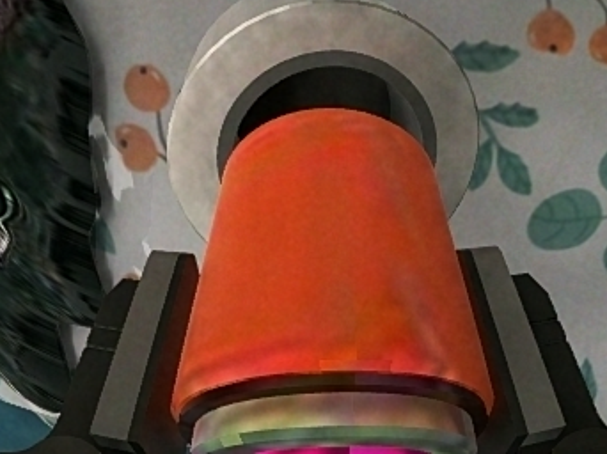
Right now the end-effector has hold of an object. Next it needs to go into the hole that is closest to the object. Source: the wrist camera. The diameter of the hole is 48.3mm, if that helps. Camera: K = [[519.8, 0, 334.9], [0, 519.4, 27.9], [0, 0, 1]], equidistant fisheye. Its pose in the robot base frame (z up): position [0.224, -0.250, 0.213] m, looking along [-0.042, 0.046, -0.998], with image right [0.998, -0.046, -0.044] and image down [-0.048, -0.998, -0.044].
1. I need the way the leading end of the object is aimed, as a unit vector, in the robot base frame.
[-0.04, 0.47, -0.88]

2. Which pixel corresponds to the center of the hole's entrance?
(330,161)

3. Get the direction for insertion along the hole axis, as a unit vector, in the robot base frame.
[-0.19, 0.25, -0.95]

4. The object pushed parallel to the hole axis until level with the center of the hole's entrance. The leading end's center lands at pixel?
(316,151)

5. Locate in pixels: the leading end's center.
(329,194)

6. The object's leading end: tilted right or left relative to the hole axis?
right

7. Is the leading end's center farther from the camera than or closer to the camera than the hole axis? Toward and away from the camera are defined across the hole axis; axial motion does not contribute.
closer

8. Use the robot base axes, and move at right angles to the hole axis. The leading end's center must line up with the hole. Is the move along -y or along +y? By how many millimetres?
2.7 mm -y

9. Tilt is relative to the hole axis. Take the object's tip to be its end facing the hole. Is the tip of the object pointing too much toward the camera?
Yes

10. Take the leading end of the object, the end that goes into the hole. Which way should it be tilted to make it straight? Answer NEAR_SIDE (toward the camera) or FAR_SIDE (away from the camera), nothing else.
FAR_SIDE

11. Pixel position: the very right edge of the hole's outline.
(422,128)

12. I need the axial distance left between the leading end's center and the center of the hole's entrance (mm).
20.9

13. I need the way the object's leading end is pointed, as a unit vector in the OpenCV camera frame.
[-0.03, -0.43, 0.90]
